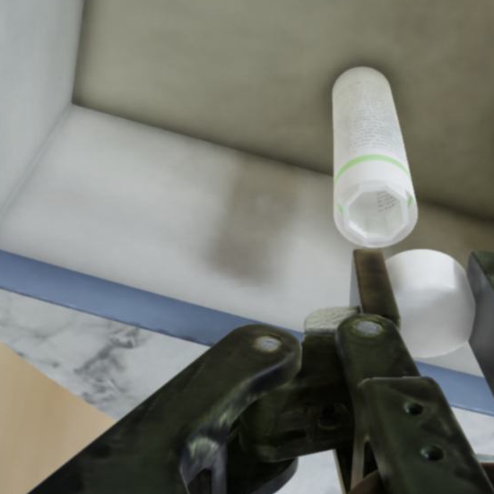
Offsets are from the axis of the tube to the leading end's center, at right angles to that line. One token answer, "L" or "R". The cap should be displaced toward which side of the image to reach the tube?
L
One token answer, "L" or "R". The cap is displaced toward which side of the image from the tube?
R
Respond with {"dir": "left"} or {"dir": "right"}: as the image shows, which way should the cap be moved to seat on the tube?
{"dir": "left"}
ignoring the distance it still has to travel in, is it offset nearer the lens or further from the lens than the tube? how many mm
further from the lens, 7 mm
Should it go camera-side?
Yes.
